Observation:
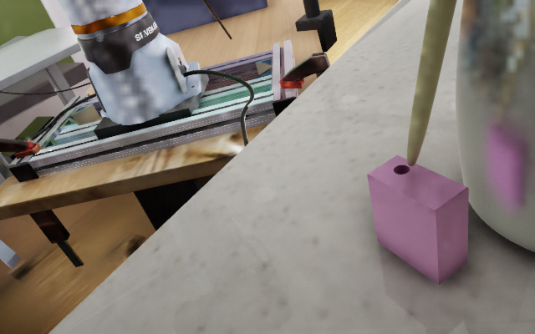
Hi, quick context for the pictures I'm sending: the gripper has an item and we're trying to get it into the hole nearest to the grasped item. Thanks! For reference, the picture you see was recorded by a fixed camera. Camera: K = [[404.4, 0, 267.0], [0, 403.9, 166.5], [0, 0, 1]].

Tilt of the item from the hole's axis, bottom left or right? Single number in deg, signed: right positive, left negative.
-10
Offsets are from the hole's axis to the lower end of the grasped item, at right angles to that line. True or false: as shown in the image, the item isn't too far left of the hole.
True
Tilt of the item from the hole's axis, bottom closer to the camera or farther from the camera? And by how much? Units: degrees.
farther, 14°
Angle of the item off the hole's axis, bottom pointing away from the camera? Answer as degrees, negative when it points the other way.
+14
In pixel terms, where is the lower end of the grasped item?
(410, 164)
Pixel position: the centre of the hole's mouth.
(401, 169)
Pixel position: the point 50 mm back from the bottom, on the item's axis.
(436, 33)
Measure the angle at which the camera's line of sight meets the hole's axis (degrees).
53°
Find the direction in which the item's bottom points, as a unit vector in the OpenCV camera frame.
[0.14, 0.64, 0.75]
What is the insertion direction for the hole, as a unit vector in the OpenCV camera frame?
[0.26, 0.80, 0.54]
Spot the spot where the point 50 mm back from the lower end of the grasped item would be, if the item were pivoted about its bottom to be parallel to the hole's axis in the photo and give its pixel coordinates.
(398, 17)
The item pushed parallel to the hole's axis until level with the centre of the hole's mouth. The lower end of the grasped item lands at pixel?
(411, 169)
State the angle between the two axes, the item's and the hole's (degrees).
17°
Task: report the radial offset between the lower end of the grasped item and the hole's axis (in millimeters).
3.1 mm
